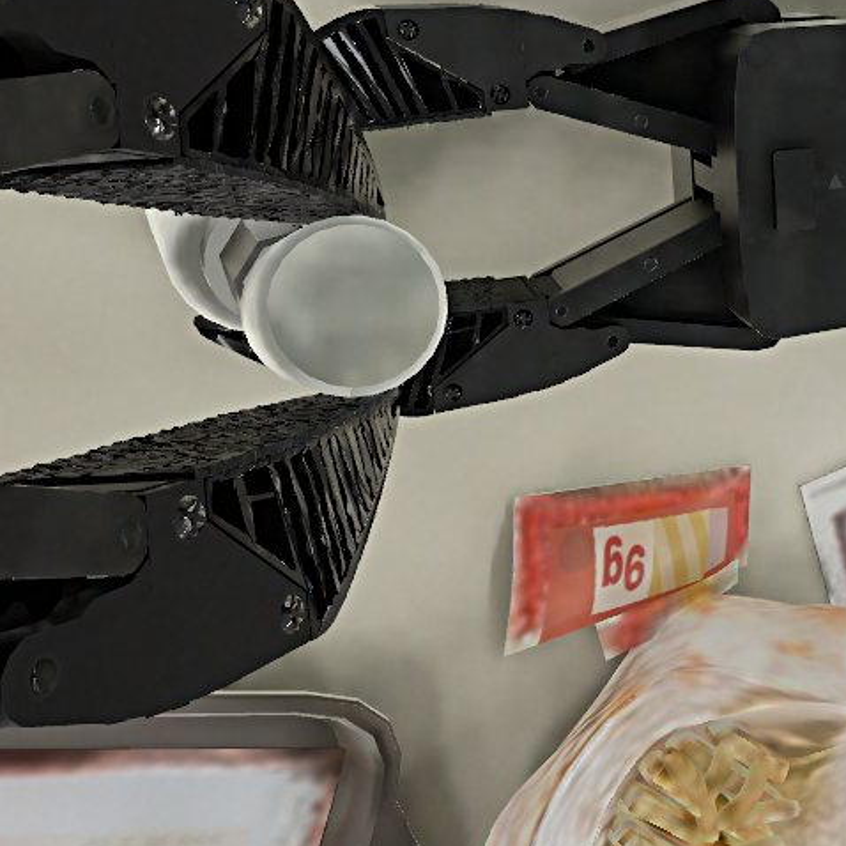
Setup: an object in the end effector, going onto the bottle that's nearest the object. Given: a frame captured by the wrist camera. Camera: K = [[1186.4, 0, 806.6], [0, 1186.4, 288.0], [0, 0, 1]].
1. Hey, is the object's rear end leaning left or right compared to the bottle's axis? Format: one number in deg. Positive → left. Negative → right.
1

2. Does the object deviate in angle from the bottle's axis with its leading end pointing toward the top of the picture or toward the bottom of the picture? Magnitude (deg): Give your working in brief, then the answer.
Leading end at (330, 307)
20 mm back along its center line: (349, 306)
If it were straight, that would be at (355, 337)
The difference has a component of 31.0 px toward the top of the picture
At about 6.32 px/mm, that's 31.0 / 6.32 = 4.9 mm
Its rear end leans asin(4.9 / 20) = 14° that way, so its leading end points toward the bottom of the picture
Final answer: down, 14°

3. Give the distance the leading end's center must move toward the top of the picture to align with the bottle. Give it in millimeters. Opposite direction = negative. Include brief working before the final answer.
Leading end at (330, 307), bottle at (298, 285)
Gap along the axis ≈ 30.0 mm
Pushed straight on, it lands at (298, 270)
Its miss has a component of 15.0 px toward the top of the picture
Scale that way ≈ 5.19 px/mm
Offset = 15.0 / 5.19 = 2.9 mm
Final answer: -2.9
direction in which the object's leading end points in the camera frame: [-0.50, 0.02, 0.87]
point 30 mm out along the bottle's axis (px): (329, 324)
